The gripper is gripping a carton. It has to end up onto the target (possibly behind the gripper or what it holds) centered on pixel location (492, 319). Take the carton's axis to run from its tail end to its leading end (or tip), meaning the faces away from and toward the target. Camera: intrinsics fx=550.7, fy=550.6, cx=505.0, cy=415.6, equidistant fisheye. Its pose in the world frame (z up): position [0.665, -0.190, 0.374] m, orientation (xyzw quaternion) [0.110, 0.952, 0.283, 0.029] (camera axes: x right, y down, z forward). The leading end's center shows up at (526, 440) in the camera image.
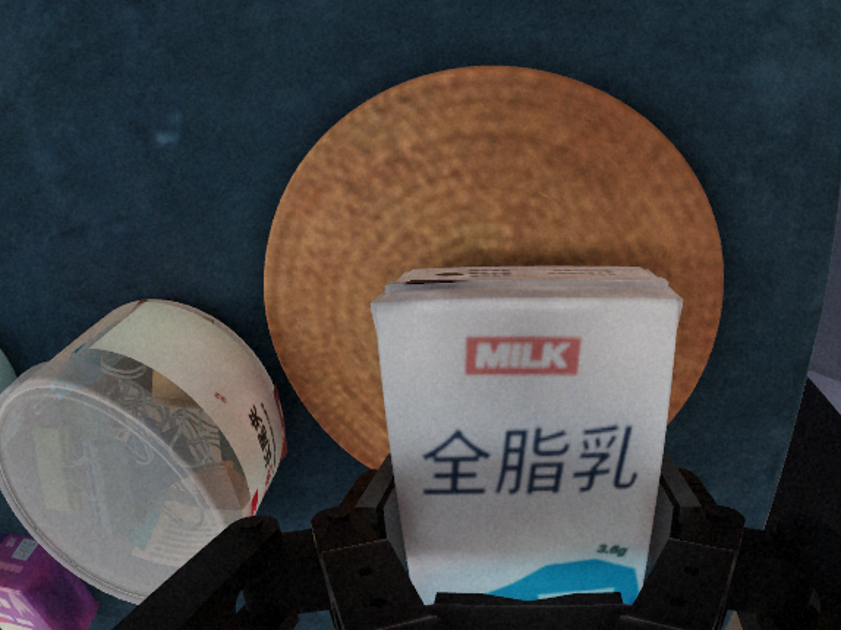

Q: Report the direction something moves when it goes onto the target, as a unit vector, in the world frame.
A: [0.00, 0.00, -1.00]
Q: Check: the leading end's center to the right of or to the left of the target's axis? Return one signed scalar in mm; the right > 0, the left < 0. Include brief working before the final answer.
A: Leading end at (526, 440), target at (492, 319)
Gap along the axis ≈ 25.1 mm
Pushed straight on, it lands at (524, 398)
Its miss has a component of 29.3 px to the right
Scale that way ≈ 3.04 px/mm
Offset = 29.3 / 3.04 = 9.6 mm
Answer: 9.6
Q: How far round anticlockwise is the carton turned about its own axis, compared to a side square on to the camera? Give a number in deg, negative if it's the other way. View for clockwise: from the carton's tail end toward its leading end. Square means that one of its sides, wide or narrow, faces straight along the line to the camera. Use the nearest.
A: 0
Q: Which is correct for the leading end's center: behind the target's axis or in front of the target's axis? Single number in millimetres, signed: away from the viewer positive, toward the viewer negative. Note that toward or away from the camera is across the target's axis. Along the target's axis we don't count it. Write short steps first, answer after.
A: Leading end at (526, 440), target at (492, 319)
Gap along the axis ≈ 25.1 mm
Pushed straight on, it lands at (524, 398)
Its miss has a component of 78.9 px away from the viewer
Scale that way ≈ 2.7 px/mm
Offset = 78.9 / 2.7 = 29.2 mm
Answer: 29.2
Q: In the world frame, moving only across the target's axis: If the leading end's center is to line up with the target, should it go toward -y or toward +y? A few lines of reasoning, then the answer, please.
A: Move to the right ≈ -9.6 mm, along [-0.98, 0.20, 0.00]
Move away from the viewer ≈ -29.2 mm, along [0.20, 0.98, 0.00]
y: -9.6 × 0.2 + -29.2 × 0.98 = -30.5 mm
Answer: -y
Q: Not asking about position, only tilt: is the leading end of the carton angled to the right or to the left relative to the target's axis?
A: right
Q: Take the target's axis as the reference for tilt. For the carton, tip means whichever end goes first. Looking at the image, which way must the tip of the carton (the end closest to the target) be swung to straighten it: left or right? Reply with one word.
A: left
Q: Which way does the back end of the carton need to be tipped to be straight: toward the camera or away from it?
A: The back end needs to be tipped away from the camera.
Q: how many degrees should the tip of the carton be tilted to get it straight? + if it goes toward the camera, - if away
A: +7°
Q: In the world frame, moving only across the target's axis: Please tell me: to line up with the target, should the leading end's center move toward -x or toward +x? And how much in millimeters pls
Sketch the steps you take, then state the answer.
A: Move to the right ≈ -9.6 mm, along [-0.98, 0.20, 0.00]
Move away from the viewer ≈ -29.2 mm, along [0.20, 0.98, 0.00]
x: -9.6 × -0.98 + -29.2 × 0.2 = 3.6 mm
Answer: 3.6 mm +x
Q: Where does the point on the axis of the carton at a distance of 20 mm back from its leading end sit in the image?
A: (527, 475)
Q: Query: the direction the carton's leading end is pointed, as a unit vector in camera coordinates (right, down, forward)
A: [0.03, -0.44, 0.90]
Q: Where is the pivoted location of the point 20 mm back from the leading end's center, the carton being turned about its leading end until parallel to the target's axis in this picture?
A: (529, 483)
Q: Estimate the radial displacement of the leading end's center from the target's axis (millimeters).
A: 30.8
